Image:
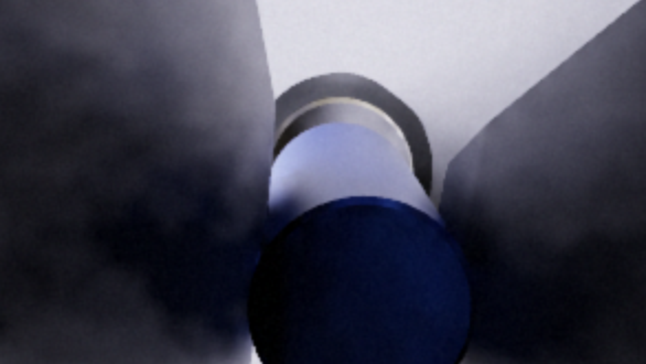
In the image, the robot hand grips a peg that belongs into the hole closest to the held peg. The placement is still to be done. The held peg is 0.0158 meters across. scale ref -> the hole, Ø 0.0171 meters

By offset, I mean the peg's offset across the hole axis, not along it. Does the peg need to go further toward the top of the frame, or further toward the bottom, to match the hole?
Further toward the top
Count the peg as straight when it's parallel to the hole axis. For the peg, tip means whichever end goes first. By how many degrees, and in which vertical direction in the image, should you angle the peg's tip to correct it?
10° down
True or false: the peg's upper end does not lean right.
false
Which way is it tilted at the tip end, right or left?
left
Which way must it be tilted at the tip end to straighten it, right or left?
right
